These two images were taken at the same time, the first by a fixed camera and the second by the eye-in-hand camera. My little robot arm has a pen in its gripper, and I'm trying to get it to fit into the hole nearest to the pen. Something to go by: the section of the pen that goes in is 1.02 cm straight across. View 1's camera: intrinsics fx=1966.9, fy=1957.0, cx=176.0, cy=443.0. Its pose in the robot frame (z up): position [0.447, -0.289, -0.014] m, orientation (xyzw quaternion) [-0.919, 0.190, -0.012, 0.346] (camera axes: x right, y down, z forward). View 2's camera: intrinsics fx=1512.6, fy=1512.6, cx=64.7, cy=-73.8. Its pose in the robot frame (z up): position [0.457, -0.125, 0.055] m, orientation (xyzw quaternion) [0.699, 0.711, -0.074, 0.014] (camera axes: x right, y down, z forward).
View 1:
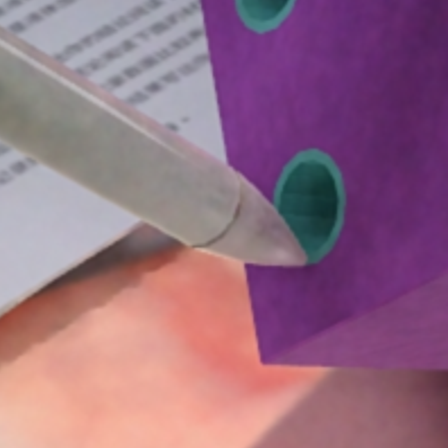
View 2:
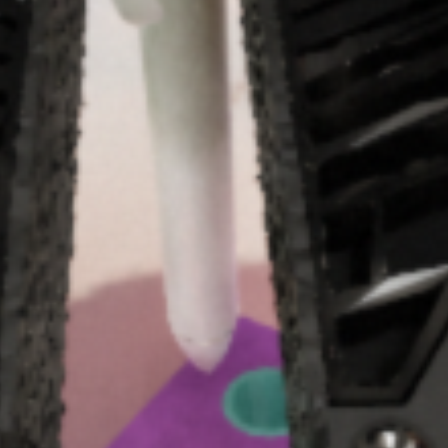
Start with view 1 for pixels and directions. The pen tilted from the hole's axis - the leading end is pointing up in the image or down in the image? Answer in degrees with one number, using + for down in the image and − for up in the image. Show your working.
Leading end at (302, 260)
30 mm back along its center line: (135, 163)
If it were straight, that would be at (89, 246)
The difference has a component of 86.5 px up in the image
At about 9.18 px/mm, that's 86.5 / 9.18 = 9.4 mm
Its rear end leans asin(9.4 / 30) = 18° that way, so its leading end points down in the image
=> +18

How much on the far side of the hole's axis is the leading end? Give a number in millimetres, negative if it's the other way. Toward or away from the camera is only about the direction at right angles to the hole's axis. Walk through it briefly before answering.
View 1: leading end at (302, 260), hole at (307, 207)
View 2: leading end at (206, 368), hole at (269, 401)
Let g be the gap along the axis, d the offset away from view 1's camera, and s the offset downward in view 1
s ≈ 6.5 mm
In view 1 it looks 0.0 mm out along the axis: 0.78 g + 0.62 d - 0.01 s = 0.0
In view 2 it looks -9.1 mm across the axis (right is positive): 0.84 d - 0.54 s = -9.1
Solving: g = 5.4 mm, d = -6.7 mm
=> -6.7

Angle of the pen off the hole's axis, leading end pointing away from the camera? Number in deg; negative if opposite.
+10

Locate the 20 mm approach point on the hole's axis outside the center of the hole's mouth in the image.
(174, 195)

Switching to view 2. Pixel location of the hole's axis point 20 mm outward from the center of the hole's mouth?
(261, 297)

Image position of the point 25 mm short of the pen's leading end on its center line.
(200, 285)

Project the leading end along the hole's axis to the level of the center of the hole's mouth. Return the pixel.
(209, 395)

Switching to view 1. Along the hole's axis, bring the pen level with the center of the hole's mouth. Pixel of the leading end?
(337, 262)

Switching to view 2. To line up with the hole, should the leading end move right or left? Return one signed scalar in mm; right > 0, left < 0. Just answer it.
+9.0

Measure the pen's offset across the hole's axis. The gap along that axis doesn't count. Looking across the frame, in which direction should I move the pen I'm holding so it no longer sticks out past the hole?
To the right.

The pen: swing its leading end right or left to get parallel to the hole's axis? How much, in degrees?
1° right
